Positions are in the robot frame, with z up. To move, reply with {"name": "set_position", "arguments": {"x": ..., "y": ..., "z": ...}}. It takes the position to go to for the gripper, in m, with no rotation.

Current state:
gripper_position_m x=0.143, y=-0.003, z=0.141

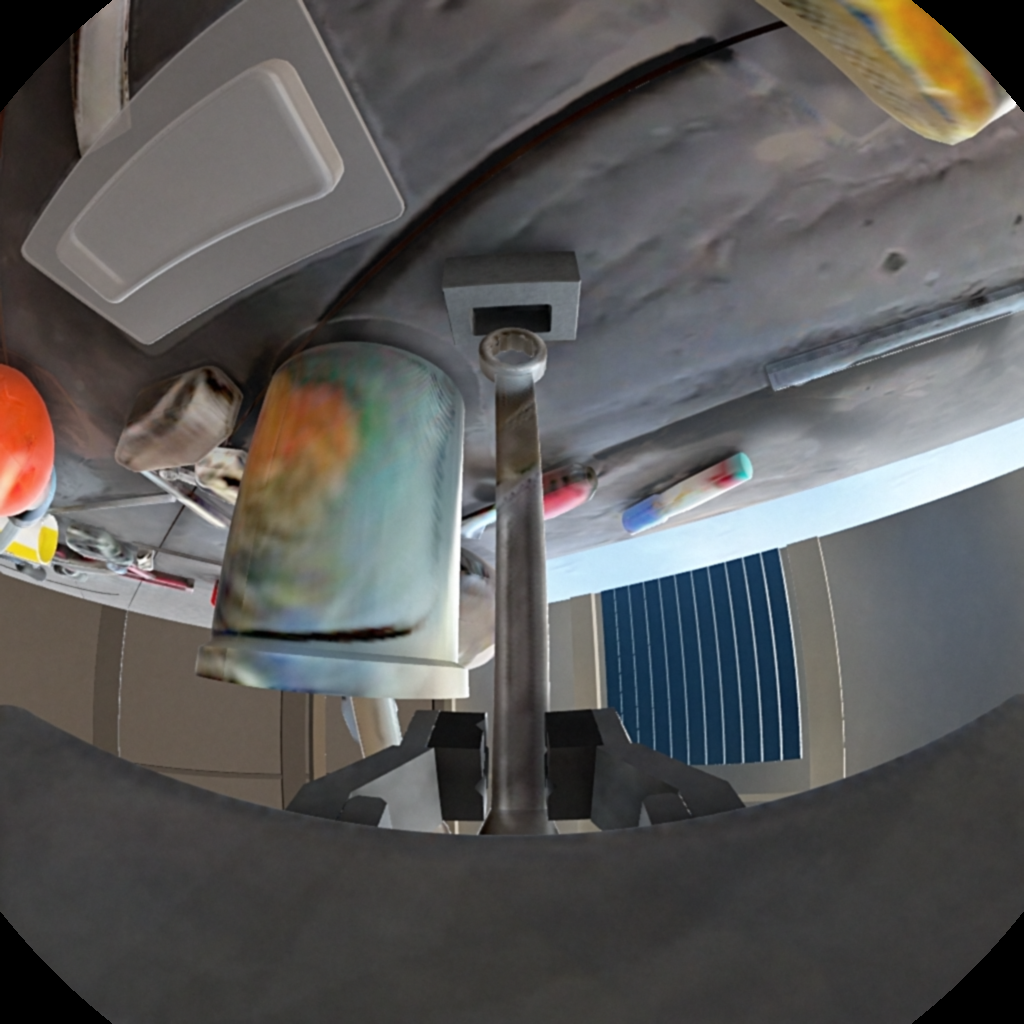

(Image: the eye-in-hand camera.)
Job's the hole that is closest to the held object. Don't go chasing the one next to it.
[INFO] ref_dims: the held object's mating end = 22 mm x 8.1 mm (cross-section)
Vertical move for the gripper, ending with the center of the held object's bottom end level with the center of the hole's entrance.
{"name": "set_position", "arguments": {"x": 0.143, "y": -0.003, "z": 0.139}}
